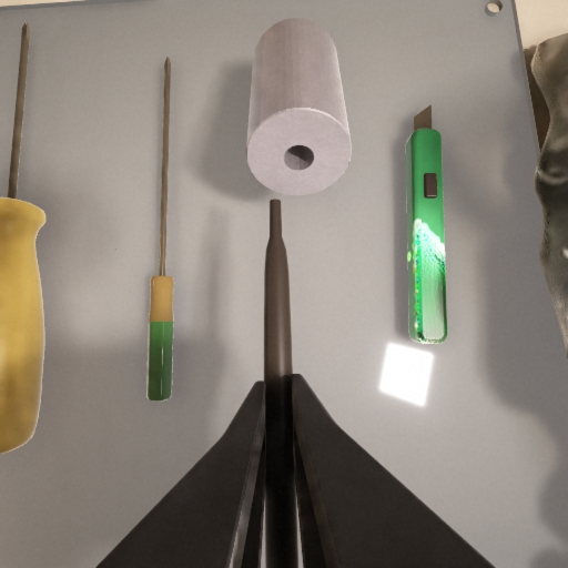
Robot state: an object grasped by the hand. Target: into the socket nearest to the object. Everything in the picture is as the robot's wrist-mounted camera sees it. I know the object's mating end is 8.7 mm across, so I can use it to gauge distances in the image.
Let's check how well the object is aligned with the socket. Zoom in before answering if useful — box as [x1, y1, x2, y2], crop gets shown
[190, 80, 400, 290]
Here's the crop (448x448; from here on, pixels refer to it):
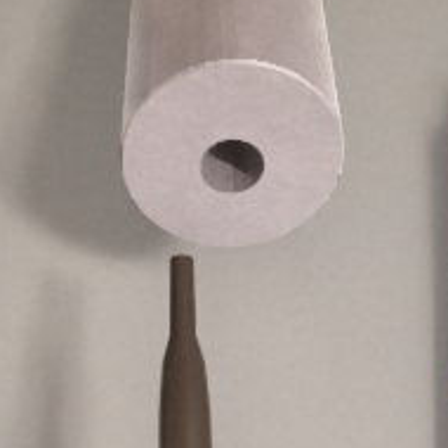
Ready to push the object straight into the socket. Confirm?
Not yet. Swing the object's tail end 18° toward the viewer, pivoting on its leading end. Shift the object 8 mm to the right and 8 mm toward the viewer. Then guide it straight in.
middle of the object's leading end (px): [181, 260]
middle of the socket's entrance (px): [231, 167]
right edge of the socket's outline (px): [264, 166]
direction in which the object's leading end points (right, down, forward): [-0.02, -0.98, 0.21]
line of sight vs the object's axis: 64°
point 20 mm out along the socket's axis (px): [235, 258]
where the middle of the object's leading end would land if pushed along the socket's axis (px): [182, 205]
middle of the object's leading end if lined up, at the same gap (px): [234, 223]
